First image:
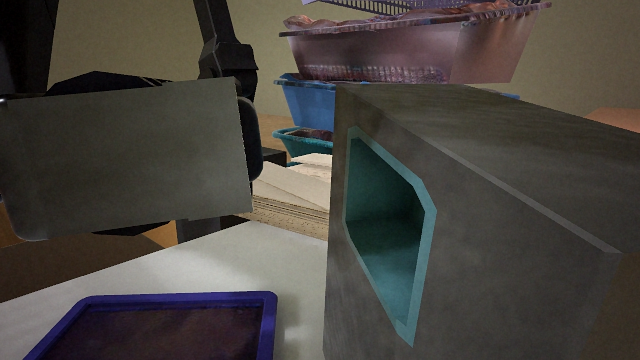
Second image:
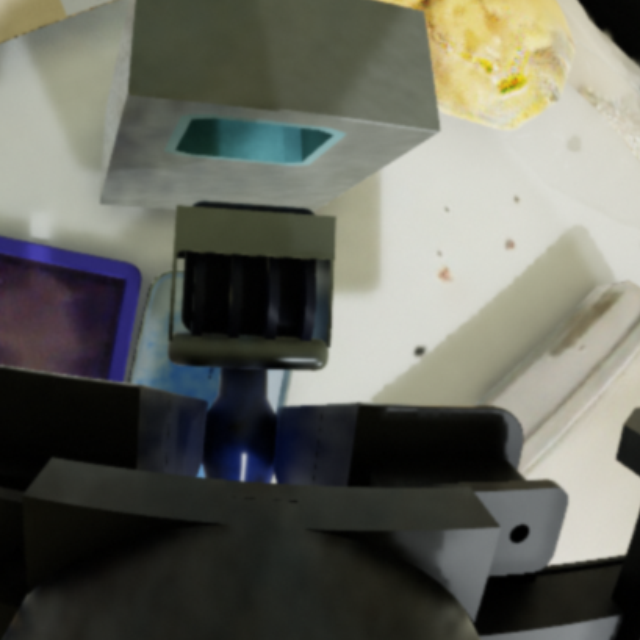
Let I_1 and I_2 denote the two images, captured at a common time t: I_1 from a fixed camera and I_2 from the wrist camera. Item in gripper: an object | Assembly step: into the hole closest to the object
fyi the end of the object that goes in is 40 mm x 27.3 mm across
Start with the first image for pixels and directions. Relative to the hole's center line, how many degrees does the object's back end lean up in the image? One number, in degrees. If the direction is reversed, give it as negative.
-4
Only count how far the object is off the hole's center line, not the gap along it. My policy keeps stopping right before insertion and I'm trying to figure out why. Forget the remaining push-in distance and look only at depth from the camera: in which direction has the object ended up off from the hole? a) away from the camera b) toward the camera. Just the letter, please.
b
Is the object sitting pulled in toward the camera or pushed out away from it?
Pulled in toward the camera, 2.0 mm.
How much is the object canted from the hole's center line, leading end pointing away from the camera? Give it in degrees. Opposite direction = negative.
-4
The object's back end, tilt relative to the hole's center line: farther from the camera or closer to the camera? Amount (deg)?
4 degrees farther
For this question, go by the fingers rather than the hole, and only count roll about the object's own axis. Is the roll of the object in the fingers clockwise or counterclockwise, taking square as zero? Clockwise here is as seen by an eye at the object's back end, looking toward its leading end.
Clockwise
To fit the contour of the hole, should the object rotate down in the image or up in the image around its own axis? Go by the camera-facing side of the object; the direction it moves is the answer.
Down
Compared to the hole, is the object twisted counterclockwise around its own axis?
Yes
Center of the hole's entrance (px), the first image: x=374, y=217
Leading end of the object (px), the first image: x=259, y=132
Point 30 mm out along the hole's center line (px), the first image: x=248, y=228
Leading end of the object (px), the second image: x=252, y=206
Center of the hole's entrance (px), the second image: x=252, y=142
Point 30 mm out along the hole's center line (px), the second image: x=253, y=236
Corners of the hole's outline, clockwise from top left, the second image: x=193, y=116, x=337, y=132, x=299, y=164, x=173, y=152
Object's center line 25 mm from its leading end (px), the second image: x=247, y=300
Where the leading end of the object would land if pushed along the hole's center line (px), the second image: x=251, y=115
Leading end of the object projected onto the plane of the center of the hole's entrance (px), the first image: x=372, y=129
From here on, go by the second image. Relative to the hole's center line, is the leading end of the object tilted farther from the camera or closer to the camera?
Closer
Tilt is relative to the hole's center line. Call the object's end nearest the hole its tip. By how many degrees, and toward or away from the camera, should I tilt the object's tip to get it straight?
5 degrees, away from the camera.
